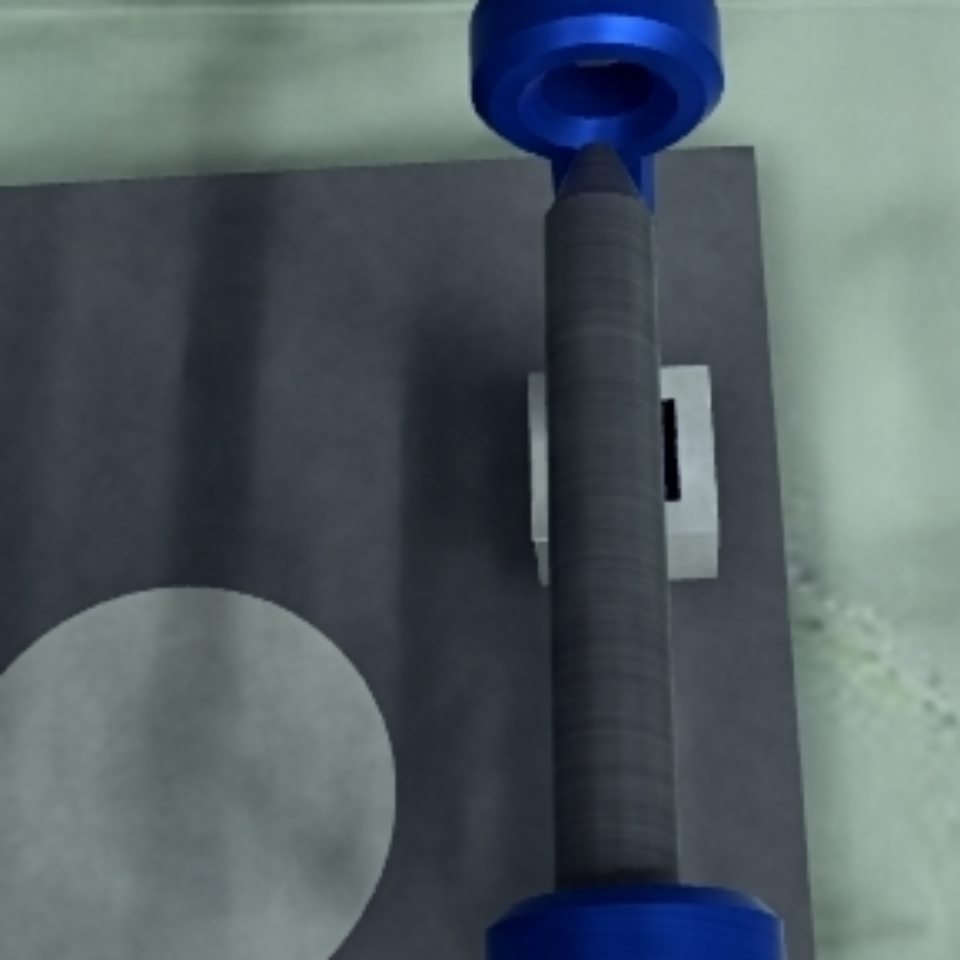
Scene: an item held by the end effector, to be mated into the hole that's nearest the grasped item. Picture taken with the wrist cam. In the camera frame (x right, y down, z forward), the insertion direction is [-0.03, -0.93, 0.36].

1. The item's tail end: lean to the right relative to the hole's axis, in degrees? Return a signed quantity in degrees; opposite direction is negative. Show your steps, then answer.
Leading end at [596, 150]
50 mm back along its center line: [608, 569]
If it were straight, that would be at [614, 577]
The difference has a component of 5.7 px to the left
At about 9.92 px/mm, that's 5.7 / 9.92 = 0.6 mm
Its tail end leans asin(0.6 / 50) = 1° that way, so its leading end points to the right
Final answer: -1
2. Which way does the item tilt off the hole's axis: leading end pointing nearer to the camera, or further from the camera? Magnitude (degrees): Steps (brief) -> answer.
Leading end at [596, 150]
50 mm back along its center line: [608, 569]
If it were straight, that would be at [614, 577]
The difference has a component of 7.5 px nearer to the camera
At about 3.32 px/mm, that's 7.5 / 3.32 = 2.3 mm
Its tail end leans asin(2.3 / 50) = 3° that way, so its leading end points further from the camera
Final answer: 3° further
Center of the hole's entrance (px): [597, 106]
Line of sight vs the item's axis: 56°
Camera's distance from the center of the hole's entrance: 22.3 cm
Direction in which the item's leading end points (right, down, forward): [-0.02, -0.92, 0.40]
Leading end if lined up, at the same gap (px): [599, 138]
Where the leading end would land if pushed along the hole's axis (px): [595, 118]
